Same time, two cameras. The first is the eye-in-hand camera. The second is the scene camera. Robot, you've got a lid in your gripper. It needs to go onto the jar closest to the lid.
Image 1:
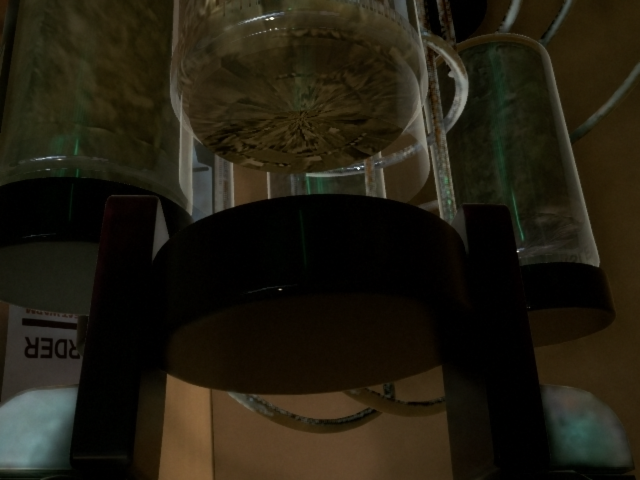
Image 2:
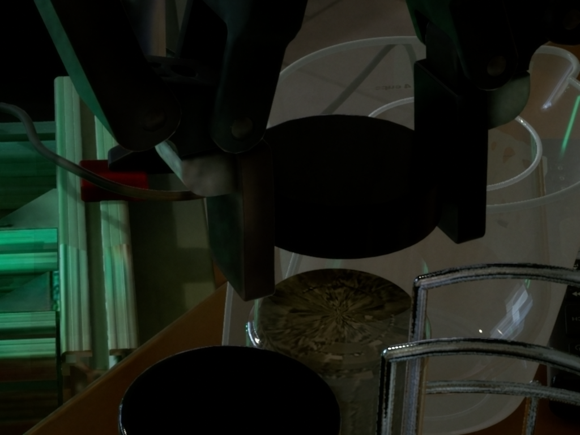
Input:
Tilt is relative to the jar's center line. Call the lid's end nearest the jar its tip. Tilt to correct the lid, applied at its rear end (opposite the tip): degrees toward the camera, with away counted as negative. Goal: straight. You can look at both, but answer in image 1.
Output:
-4°

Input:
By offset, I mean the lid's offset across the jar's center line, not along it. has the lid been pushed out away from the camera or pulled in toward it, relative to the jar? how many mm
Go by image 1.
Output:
pulled in toward the camera, 2 mm
